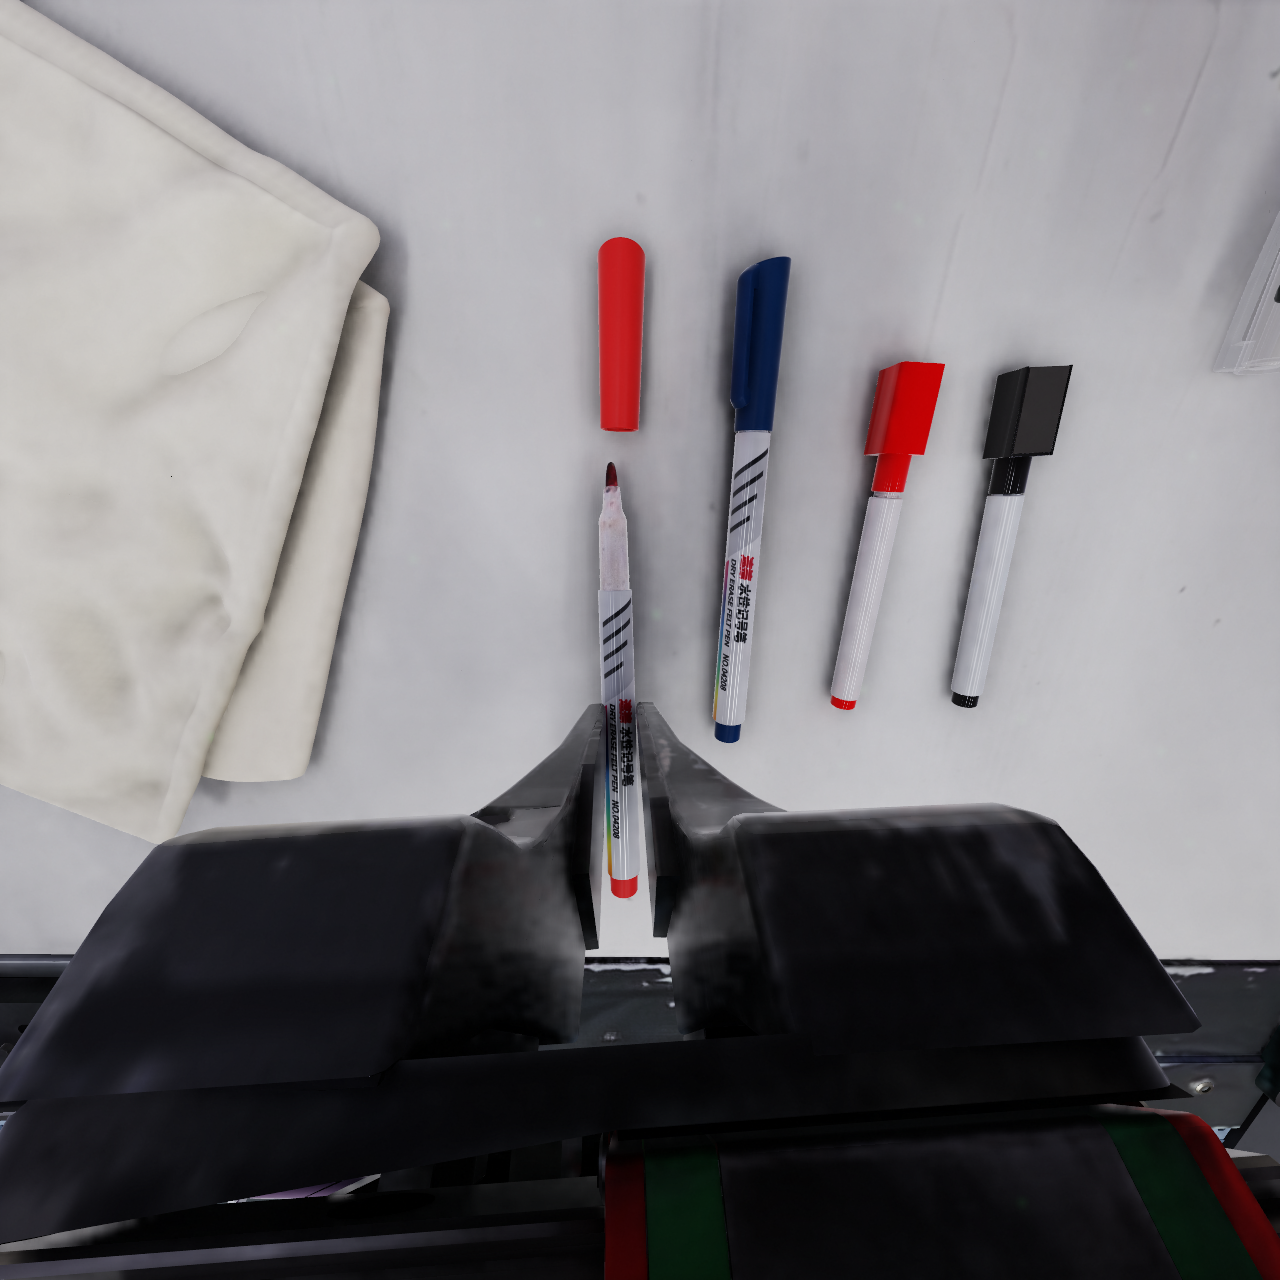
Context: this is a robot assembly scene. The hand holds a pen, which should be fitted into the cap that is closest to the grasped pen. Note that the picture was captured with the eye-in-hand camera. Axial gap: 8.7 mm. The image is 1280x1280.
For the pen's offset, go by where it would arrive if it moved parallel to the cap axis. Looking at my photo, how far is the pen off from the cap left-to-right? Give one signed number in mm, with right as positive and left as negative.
-2.4 mm
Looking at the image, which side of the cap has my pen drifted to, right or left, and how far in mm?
Left, 2.4 mm
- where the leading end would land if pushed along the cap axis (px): (611, 428)
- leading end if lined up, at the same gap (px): (619, 462)
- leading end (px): (610, 462)
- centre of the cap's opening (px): (619, 429)
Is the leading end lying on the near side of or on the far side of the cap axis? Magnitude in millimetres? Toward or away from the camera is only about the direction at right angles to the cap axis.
Hard to tell from this view: somewhere between 5.0 mm to the near side and 8.0 mm to the far side. I'd look again from closer, or from another side.
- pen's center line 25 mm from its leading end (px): (613, 551)
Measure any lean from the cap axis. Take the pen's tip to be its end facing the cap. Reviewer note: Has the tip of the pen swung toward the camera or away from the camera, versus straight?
The tip has swung 10.0° away from the camera.
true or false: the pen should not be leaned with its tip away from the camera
true
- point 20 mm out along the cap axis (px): (618, 503)
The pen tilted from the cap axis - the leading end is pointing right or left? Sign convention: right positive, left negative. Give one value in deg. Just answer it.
-2.4
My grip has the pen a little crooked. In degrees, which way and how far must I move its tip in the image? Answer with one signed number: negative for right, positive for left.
-2.4°
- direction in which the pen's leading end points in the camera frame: [-0.02, -0.99, -0.17]
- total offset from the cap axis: 3.1 mm
